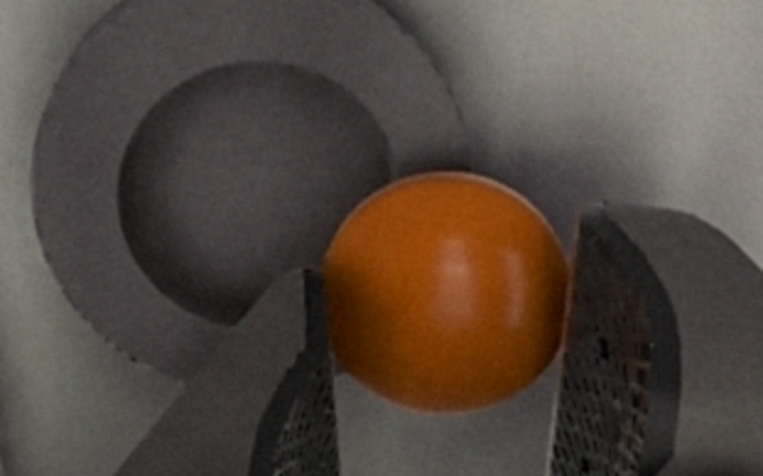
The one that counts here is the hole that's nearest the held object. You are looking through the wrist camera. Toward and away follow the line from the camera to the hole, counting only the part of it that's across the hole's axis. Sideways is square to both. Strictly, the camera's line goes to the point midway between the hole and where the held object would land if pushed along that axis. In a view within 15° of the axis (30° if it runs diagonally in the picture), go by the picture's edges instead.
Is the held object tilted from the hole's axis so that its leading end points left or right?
Right
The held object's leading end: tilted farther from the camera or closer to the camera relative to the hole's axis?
Farther
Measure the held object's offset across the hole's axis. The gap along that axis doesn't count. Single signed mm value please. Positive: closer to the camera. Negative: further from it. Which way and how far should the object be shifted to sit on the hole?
16.8
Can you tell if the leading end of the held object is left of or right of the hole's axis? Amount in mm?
Right, 16.5 mm
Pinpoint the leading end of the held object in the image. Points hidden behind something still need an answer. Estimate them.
(445, 283)
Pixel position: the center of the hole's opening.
(262, 202)
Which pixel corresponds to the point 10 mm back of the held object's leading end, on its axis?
(445, 315)
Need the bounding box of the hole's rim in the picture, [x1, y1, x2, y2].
[117, 61, 399, 328]
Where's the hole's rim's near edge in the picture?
(200, 72)
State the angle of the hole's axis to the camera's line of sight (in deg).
19°
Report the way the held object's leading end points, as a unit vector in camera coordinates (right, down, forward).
[0.00, -0.41, 0.91]
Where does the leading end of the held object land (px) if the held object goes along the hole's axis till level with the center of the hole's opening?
(434, 264)
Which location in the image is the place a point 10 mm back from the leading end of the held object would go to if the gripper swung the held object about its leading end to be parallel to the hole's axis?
(465, 316)
